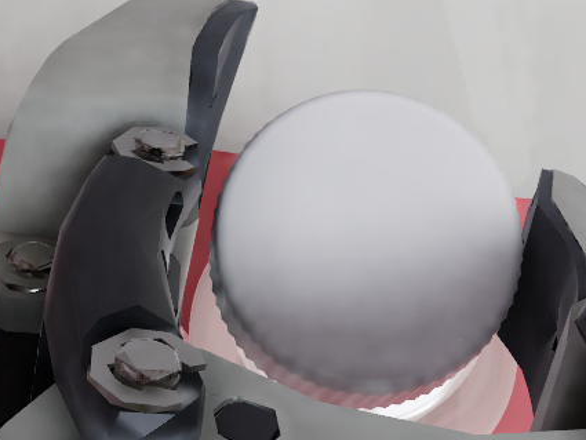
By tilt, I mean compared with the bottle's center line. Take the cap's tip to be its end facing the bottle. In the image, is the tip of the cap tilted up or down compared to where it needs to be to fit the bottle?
down

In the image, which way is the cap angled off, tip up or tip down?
Tip down

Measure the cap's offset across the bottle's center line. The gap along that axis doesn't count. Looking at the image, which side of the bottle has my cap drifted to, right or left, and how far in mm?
Left, 0.8 mm

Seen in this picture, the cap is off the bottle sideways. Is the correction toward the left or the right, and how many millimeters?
Toward the right, 0.8 mm

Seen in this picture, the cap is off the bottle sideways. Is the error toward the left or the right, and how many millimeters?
Toward the left, 0.8 mm

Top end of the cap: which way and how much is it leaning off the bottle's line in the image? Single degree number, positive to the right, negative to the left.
6°
